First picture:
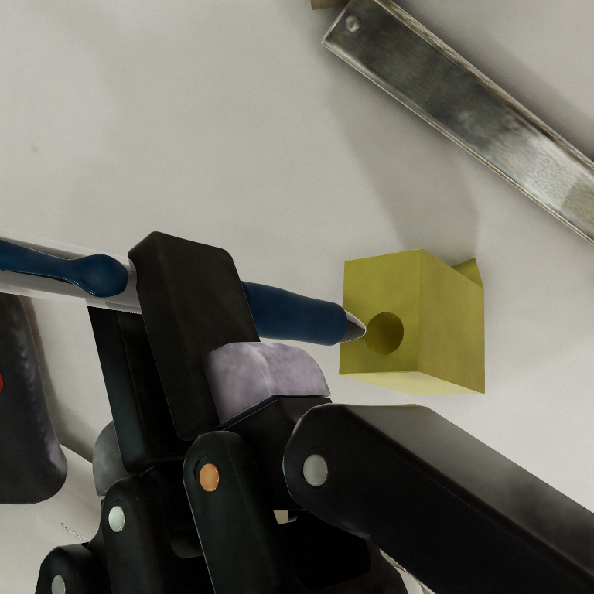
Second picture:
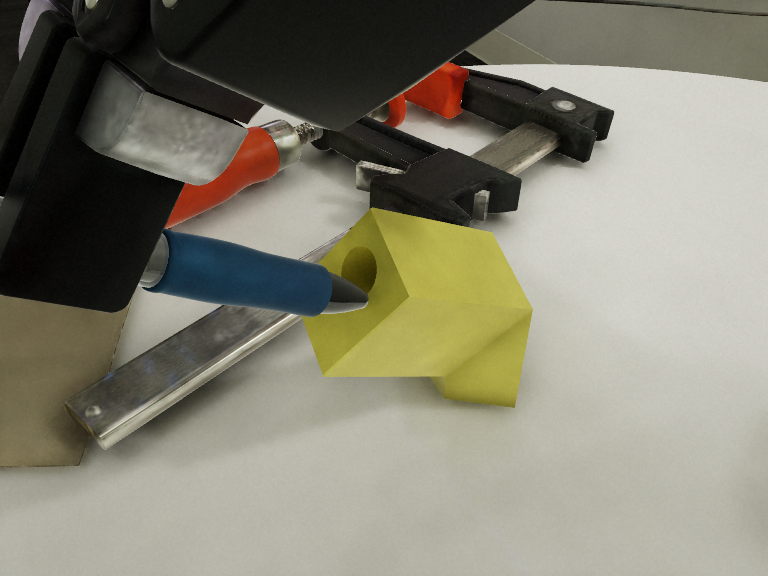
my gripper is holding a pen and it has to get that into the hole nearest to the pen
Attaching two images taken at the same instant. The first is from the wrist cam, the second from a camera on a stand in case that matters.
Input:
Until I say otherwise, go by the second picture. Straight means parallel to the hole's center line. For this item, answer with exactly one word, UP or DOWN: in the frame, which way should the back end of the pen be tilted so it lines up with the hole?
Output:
DOWN

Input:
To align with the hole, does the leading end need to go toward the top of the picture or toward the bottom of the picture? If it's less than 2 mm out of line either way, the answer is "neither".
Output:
up

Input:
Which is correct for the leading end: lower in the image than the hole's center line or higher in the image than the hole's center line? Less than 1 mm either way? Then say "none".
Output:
lower

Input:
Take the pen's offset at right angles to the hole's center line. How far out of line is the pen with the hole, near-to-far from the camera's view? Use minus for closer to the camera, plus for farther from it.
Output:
-3 mm

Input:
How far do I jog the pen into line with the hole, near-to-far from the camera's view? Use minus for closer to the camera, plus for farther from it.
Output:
+3 mm

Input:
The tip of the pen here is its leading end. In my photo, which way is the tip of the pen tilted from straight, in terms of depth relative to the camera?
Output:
Away from the camera

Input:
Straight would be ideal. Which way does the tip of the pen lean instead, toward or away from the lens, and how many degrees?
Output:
Away from the lens, 4.3°

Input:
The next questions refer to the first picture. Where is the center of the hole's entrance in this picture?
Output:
(383, 333)

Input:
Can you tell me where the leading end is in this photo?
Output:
(360, 330)

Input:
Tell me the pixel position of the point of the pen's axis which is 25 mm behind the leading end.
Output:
(308, 319)

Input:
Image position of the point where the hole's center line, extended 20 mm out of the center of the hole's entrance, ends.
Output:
(344, 317)

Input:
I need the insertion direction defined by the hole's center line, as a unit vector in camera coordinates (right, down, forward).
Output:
[0.60, 0.24, 0.76]

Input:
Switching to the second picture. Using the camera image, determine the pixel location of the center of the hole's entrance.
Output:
(358, 272)

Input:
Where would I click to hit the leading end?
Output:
(362, 300)

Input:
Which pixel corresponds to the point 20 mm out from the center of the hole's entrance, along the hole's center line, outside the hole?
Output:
(289, 263)

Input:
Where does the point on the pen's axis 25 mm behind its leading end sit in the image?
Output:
(279, 283)

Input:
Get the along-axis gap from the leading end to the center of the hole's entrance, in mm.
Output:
1

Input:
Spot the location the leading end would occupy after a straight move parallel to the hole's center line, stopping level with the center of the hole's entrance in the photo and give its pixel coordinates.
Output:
(365, 300)

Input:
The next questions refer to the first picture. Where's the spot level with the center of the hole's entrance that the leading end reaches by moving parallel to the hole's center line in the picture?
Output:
(362, 330)
